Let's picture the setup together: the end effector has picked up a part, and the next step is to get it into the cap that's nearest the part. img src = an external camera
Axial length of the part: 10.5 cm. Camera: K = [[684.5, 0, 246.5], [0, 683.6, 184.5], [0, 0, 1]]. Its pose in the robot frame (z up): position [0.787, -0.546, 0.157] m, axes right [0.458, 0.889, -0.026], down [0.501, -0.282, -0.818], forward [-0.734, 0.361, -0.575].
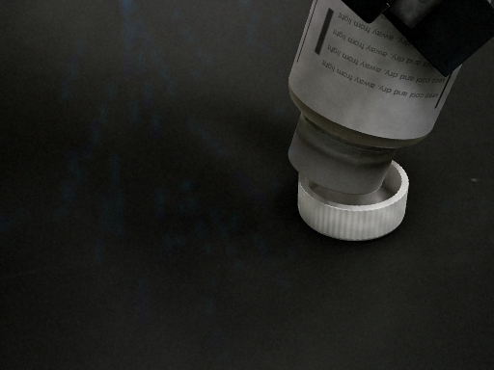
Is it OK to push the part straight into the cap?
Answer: Not yet. Tilt the part's tail end 16° left and 5° to the near side, pivoting on its lower end. Shift the part 6.6 mm right and 4.7 mm to the far side. Then slide it straight in.
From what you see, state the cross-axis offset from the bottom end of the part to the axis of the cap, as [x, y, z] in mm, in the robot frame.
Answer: [0.1, 8.1, 0.0]
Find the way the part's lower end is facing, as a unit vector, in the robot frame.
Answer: [-0.10, -0.26, -0.96]
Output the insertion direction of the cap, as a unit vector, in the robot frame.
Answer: [0.00, 0.00, -1.00]
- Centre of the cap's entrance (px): (353, 177)
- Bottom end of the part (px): (335, 165)
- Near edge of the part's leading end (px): (334, 191)
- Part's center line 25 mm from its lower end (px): (359, 103)
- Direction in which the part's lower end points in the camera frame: [-0.25, 0.81, 0.53]
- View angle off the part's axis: 62°
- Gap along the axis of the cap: 7.6 mm
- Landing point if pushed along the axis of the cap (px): (334, 183)
